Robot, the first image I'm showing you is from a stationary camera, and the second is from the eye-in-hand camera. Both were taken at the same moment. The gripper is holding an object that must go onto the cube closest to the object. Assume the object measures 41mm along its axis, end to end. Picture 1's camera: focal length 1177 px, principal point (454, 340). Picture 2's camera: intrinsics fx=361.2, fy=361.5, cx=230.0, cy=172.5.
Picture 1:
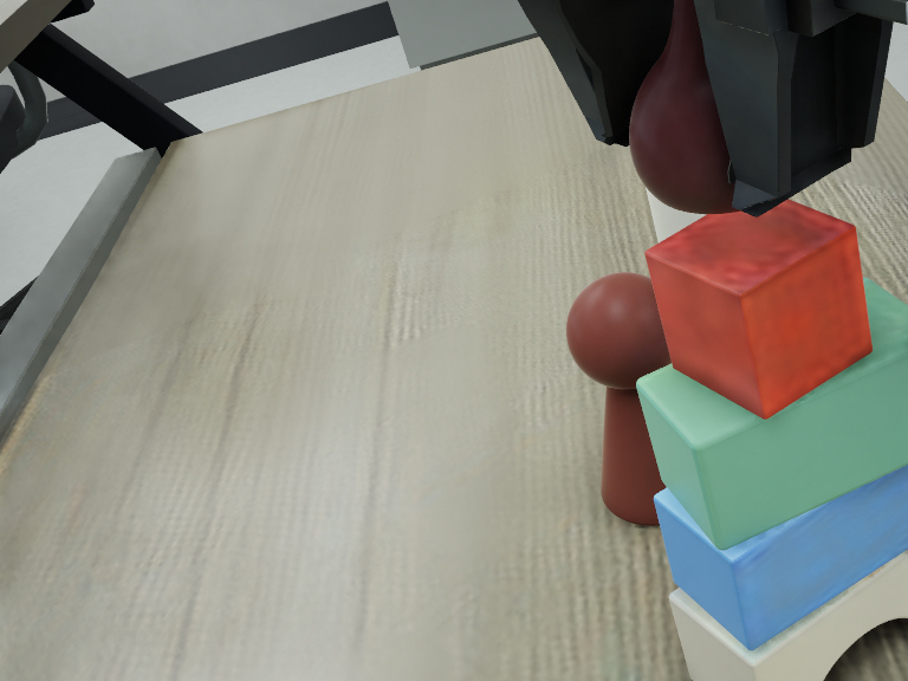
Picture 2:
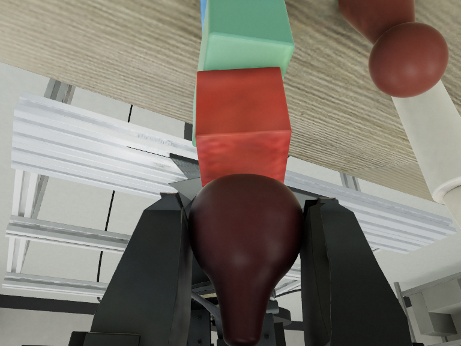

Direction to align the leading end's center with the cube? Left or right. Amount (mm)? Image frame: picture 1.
Right, 2 mm
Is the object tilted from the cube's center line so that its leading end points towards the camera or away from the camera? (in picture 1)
Away
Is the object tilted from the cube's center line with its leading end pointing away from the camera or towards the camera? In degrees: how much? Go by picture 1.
Away, 4°
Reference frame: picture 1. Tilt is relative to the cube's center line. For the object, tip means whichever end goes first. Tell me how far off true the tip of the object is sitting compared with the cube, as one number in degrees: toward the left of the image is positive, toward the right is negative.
4°
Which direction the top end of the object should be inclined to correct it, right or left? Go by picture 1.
It should be inclined to the left.
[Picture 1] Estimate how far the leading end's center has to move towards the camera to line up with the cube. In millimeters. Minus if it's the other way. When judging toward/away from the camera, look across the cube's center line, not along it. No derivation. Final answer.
-1
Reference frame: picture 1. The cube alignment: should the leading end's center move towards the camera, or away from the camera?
Away
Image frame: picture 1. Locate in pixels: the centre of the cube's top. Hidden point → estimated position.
(746, 235)
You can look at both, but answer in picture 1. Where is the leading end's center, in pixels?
(724, 174)
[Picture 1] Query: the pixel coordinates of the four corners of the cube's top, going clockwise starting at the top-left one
(639, 248), (755, 184), (861, 222), (736, 295)
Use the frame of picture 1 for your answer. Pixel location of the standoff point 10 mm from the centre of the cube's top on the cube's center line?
(738, 190)
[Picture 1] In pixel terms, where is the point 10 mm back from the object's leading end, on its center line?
(719, 126)
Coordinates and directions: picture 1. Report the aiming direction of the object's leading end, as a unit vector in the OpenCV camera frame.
[0.23, 0.78, 0.58]
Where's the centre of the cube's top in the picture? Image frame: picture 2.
(243, 163)
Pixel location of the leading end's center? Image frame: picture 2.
(246, 198)
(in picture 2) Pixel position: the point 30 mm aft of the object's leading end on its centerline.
(242, 302)
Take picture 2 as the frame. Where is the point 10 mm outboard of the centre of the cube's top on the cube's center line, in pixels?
(245, 189)
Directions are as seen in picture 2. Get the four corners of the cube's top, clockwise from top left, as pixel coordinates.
(193, 135), (295, 132), (283, 186), (201, 189)
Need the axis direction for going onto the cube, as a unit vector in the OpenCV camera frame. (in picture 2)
[-0.04, -0.83, 0.56]
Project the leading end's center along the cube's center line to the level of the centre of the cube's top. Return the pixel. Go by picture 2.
(243, 159)
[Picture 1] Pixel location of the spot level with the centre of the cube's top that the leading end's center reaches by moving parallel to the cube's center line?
(737, 241)
